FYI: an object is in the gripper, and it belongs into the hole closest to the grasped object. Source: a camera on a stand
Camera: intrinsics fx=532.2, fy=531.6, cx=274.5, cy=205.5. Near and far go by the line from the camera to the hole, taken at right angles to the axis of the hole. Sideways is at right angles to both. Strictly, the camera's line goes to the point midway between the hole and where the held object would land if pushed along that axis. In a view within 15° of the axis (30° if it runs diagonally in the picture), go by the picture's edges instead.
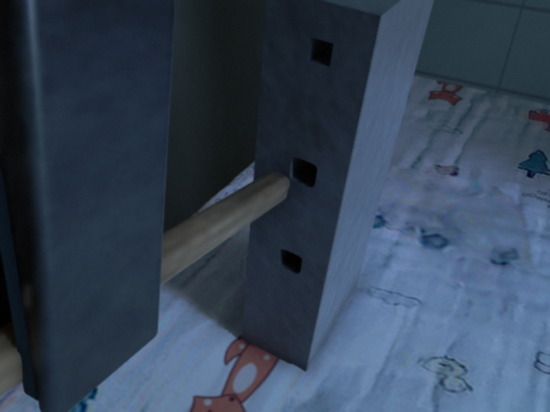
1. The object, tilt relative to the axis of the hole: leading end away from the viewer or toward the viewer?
Away

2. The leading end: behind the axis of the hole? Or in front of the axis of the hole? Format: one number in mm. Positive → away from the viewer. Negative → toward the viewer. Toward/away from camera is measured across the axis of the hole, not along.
4.4

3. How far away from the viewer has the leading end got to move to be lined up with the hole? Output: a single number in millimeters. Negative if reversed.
-4.4

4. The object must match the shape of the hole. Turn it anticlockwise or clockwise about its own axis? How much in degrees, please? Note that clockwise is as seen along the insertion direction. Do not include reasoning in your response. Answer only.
Anticlockwise, 2 degrees

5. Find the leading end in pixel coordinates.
(280, 183)

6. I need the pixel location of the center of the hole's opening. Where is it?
(303, 172)

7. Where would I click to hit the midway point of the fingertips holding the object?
(68, 346)

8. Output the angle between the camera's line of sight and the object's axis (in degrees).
33 degrees

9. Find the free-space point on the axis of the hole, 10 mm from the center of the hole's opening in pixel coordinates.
(286, 190)

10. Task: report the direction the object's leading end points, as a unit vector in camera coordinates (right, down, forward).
[0.47, -0.33, 0.82]

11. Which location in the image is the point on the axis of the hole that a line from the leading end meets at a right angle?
(295, 180)

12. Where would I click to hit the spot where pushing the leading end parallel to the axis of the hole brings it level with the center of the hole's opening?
(288, 175)
